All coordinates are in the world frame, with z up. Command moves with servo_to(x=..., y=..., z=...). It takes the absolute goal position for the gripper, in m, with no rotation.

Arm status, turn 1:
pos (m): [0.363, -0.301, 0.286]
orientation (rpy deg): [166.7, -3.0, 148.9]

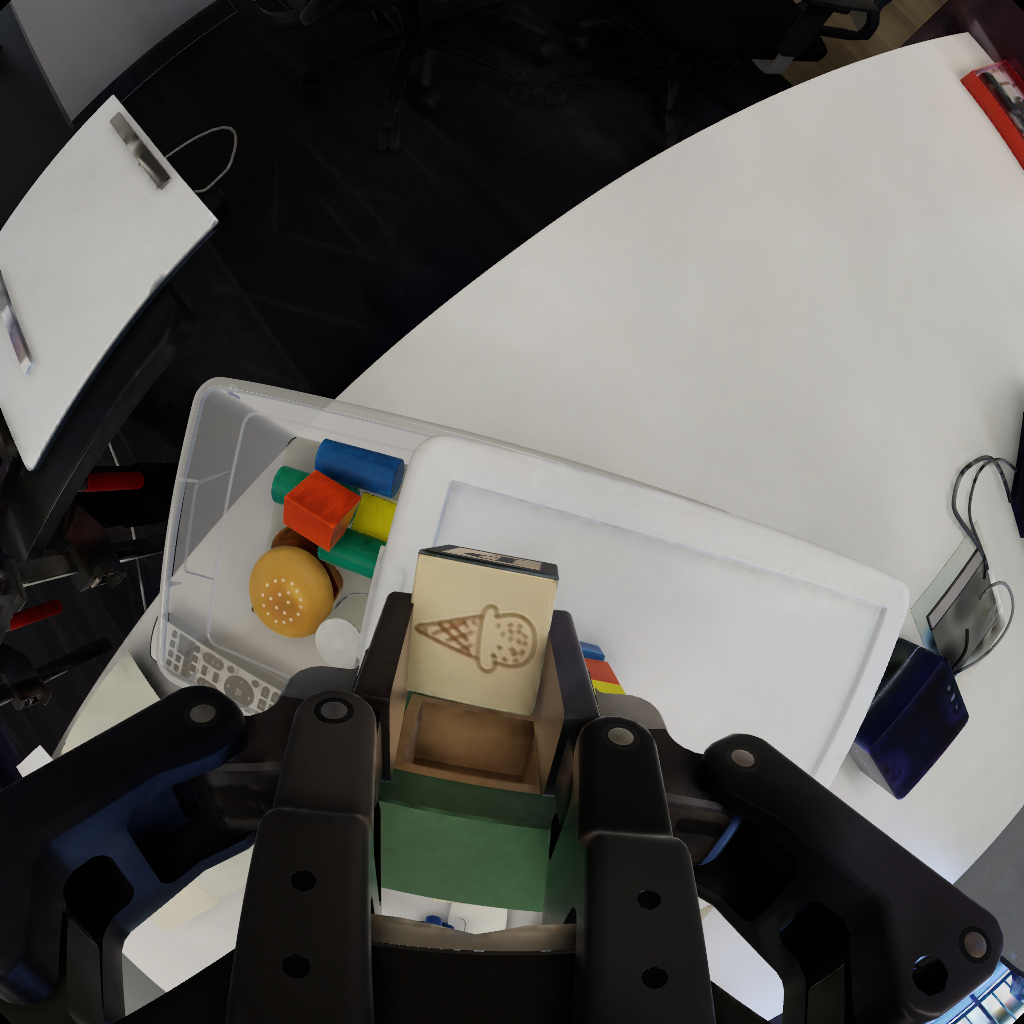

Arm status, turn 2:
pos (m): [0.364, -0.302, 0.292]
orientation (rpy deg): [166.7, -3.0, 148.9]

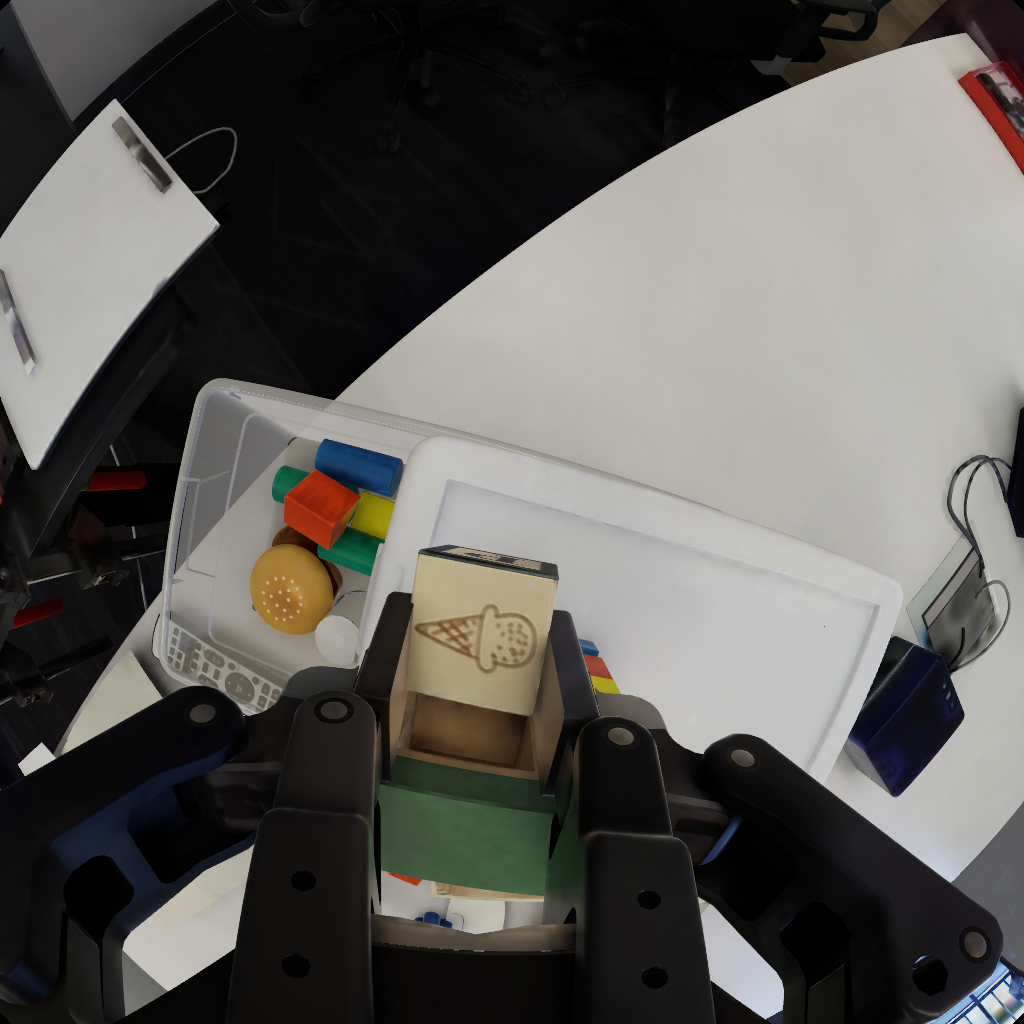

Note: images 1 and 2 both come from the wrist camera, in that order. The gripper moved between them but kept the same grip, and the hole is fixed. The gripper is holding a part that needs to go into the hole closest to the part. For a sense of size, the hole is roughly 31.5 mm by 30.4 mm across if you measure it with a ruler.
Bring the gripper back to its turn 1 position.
servo_to(x=0.363, y=-0.301, z=0.286)
